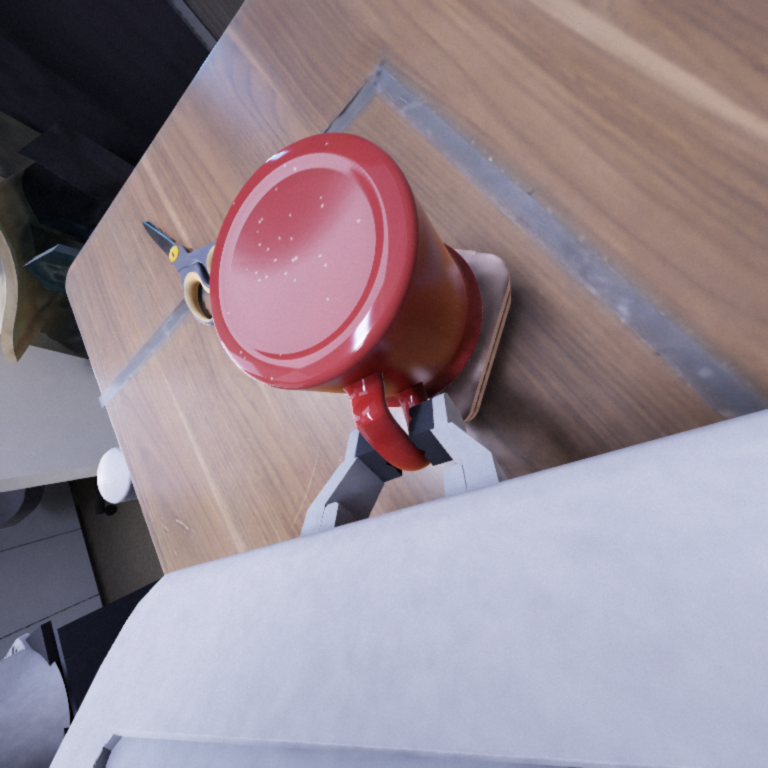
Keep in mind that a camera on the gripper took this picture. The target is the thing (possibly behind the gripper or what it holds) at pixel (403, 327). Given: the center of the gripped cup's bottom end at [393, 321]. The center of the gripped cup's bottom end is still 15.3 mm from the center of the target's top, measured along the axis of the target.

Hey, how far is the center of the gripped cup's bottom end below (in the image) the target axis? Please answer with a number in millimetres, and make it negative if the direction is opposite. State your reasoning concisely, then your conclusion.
Leading end at [393, 321], target at [403, 327]
Gap along the axis ≈ 15.3 mm
Pushed straight on, it lands at [403, 327]
Its miss has a component of 0.1 px down in the image
Scale that way ≈ 1.67 px/mm
Offset = 0.1 / 1.67 = 0.1 mm
So: 0.1
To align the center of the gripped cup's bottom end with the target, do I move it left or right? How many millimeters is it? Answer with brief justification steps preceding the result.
Leading end at [393, 321], target at [403, 327]
Gap along the axis ≈ 15.3 mm
Pushed straight on, it lands at [403, 327]
Its miss has a component of 0.5 px left
Scale that way ≈ 1.61 px/mm
Offset = 0.5 / 1.61 = 0.3 mm
So: Right, 0.3 mm
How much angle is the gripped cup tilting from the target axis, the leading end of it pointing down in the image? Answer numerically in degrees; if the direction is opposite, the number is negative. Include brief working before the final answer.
Leading end at [393, 321]
50 mm back along its center line: [343, 290]
If it were straight, that would be at [347, 290]
The difference has a component of 0.8 px up in the image
At about 2.46 px/mm, that's 0.8 / 2.46 = 0.3 mm
Its tail end leans asin(0.3 / 50) = 0° that way
So: 0
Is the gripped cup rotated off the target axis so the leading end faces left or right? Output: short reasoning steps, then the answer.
Leading end at [393, 321]
50 mm back along its center line: [343, 290]
If it were straight, that would be at [347, 290]
The difference has a component of 4.6 px left
At about 2.21 px/mm, that's 4.6 / 2.21 = 2.1 mm
Its tail end leans asin(2.1 / 50) = 2° that way, so its leading end points right
So: Right
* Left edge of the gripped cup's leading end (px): [323, 330]
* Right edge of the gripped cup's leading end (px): [483, 310]
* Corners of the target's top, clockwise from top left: [360, 246], [502, 262], [455, 423], [324, 379]
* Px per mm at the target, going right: 1.6
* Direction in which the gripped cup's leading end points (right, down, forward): [0.43, 0.06, 0.90]
